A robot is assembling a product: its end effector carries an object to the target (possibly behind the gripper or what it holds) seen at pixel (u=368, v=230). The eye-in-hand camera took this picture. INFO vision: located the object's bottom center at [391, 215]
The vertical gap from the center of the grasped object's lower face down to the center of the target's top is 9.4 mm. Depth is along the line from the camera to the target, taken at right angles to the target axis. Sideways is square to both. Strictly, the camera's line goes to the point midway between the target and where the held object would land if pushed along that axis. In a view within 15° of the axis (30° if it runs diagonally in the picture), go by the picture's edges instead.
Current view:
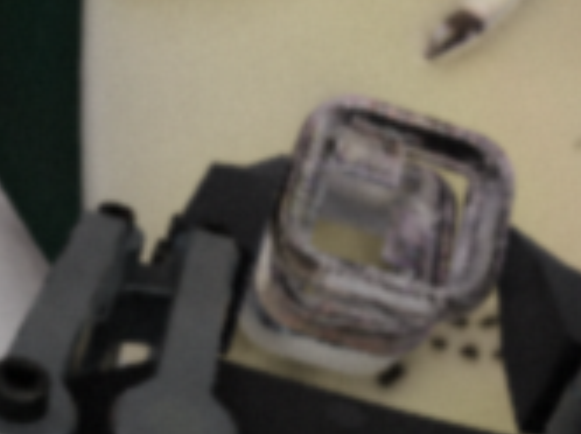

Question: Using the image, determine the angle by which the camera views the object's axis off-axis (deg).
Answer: 24
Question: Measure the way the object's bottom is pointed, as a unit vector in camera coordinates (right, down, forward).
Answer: [-0.25, 0.47, 0.85]
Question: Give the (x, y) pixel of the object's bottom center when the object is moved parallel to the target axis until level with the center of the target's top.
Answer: [379, 235]
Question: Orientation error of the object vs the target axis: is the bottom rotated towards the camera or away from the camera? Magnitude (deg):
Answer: 11° away
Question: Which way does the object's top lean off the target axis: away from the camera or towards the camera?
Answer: towards
